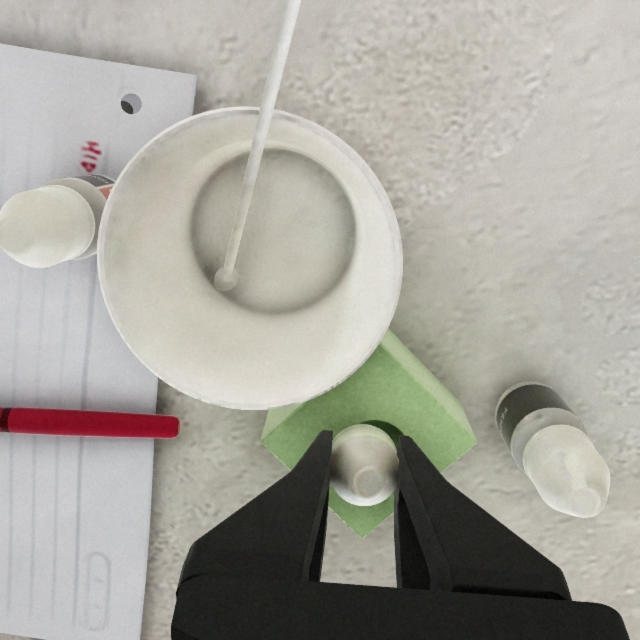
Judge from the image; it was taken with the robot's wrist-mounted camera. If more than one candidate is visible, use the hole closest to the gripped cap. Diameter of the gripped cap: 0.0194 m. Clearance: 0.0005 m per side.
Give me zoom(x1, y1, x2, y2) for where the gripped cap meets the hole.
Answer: zoom(260, 410, 430, 580)
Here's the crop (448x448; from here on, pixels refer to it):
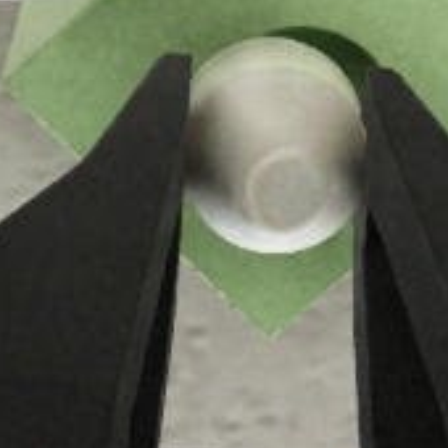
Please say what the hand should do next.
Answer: Swing the gripped cap's tail end 13 deg to the far side, pivoting on its leading end. Shift the gripped cap 3 mm right. Then push it straight in.
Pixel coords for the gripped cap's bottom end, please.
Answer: (270, 128)
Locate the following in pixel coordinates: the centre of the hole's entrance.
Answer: (300, 115)
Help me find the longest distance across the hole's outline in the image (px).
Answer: 190 px
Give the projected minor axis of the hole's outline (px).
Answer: 174 px
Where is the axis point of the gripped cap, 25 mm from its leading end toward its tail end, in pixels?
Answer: (278, 185)
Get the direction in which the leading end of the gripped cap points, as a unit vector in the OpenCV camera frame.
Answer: [0.03, -0.02, 1.00]
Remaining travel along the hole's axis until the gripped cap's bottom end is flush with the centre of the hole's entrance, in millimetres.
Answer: 4 mm
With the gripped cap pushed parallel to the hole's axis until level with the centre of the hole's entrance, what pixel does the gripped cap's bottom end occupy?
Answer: (269, 113)
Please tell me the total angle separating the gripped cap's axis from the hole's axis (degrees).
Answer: 13 deg
